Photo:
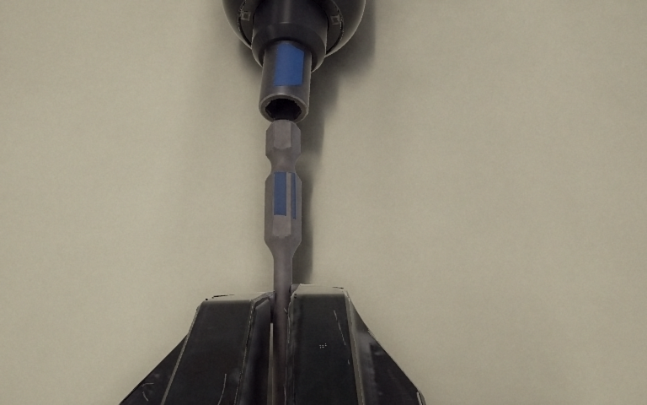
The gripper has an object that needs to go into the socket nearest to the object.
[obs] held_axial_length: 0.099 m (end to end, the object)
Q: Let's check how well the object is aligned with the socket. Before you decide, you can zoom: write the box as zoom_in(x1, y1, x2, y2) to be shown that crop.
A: zoom_in(160, 30, 410, 280)
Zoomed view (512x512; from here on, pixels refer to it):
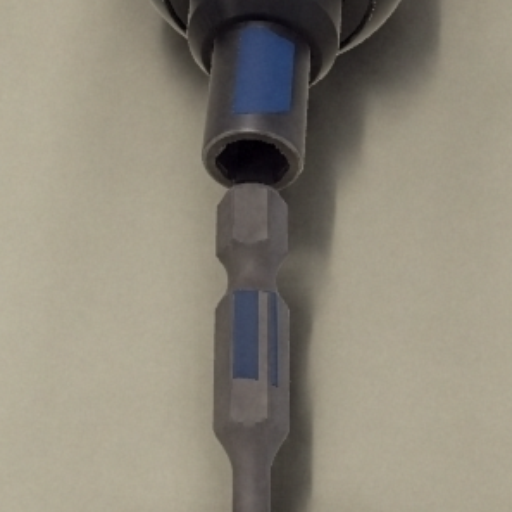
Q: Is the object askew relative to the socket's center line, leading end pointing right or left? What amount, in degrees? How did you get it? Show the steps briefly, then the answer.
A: Leading end at [252, 196]
30 mm back along its center line: [251, 479]
If it were straight, that would be at [228, 466]
The difference has a component of 24.0 px right
At about 11.18 px/mm, that's 24.0 / 11.18 = 2.1 mm
Its back end leans asin(2.1 / 30) = 4° that way, so its leading end points left
Answer: Left, 4 degrees
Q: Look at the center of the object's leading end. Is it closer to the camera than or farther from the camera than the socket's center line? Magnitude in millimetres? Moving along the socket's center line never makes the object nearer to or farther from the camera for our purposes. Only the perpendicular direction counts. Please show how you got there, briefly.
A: Leading end at [252, 196], socket at [252, 163]
Gap along the axis ≈ 2.7 mm
Pushed straight in, it lands at [253, 175]
Its miss has a component of 11.3 px farther from the camera
Scale that way ≈ 6.26 px/mm
Offset = 11.3 / 6.26 = 1.8 mm
Answer: Farther, 1.8 mm
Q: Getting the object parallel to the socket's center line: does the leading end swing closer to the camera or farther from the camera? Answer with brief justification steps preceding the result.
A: Leading end at [252, 196]
30 mm back along its center line: [251, 479]
If it were straight, that would be at [228, 466]
The difference has a component of 13.0 px farther from the camera
At about 4.72 px/mm, that's 13.0 / 4.72 = 2.8 mm
Its back end leans asin(2.8 / 30) = 5° that way, so its leading end points closer to the camera
Answer: Farther
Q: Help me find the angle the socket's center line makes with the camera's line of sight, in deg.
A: 51 degrees
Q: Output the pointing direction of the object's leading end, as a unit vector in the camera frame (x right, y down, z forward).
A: [-0.03, -0.91, 0.42]
